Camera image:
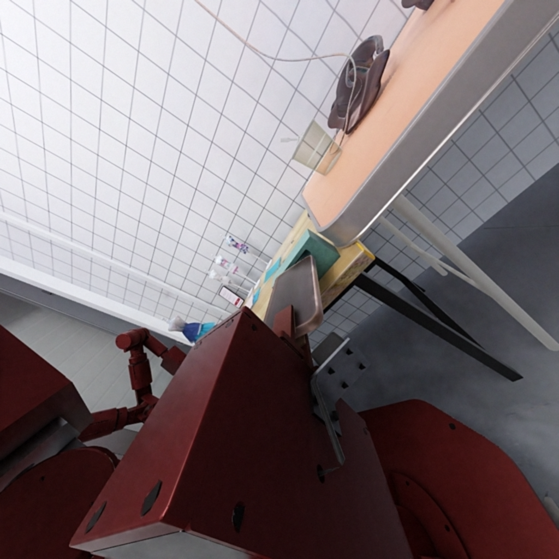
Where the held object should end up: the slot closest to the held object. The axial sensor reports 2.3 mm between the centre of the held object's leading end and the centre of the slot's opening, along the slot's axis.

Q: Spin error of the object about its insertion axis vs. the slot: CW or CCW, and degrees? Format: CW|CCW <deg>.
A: CW 19
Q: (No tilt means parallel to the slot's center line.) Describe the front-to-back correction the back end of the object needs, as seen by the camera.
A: Leaning away from the camera
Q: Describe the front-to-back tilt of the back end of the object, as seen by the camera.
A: Leaning toward the camera
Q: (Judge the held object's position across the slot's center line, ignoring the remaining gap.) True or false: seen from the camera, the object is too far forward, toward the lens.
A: True
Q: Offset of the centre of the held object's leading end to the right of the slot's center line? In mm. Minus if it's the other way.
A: -1.2
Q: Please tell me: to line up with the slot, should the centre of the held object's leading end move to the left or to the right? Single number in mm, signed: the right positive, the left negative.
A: 1.2
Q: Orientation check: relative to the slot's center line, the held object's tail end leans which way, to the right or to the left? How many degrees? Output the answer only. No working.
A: Left, 4°
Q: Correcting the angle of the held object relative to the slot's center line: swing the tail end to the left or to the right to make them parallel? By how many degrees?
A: Right, 4°
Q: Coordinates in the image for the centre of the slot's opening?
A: [295, 268]
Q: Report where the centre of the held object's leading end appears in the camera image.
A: [294, 267]
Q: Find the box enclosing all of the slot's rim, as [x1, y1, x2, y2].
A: [280, 249, 311, 285]
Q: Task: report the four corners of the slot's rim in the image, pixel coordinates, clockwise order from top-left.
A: [305, 249], [311, 252], [286, 285], [280, 282]
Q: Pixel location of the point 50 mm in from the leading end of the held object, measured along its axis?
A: [293, 281]
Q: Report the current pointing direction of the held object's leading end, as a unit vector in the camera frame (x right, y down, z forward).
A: [0.12, -0.48, 0.87]
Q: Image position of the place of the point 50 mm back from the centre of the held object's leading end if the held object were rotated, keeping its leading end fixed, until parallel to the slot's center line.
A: [295, 283]
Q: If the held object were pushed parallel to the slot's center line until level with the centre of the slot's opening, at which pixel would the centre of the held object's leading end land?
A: [294, 267]
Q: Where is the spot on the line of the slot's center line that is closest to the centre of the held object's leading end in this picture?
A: [295, 269]
